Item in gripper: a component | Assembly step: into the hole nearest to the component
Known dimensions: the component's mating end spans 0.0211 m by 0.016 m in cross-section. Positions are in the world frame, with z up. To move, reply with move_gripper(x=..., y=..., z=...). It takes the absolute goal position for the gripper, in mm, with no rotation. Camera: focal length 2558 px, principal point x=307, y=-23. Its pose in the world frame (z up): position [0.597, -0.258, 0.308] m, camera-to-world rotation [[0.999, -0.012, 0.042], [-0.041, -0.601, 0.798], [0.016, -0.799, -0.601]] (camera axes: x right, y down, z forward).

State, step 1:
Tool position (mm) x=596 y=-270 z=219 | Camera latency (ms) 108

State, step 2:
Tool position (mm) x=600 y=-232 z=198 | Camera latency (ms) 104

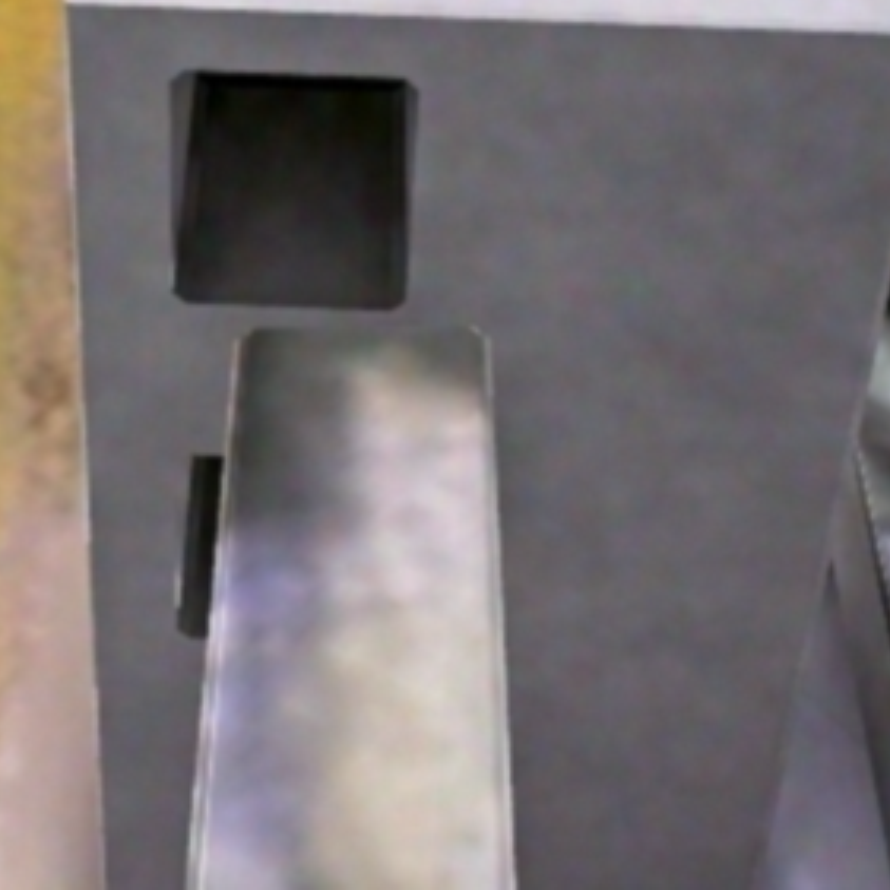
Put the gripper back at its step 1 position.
move_gripper(x=596, y=-270, z=219)

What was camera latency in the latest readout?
104 ms
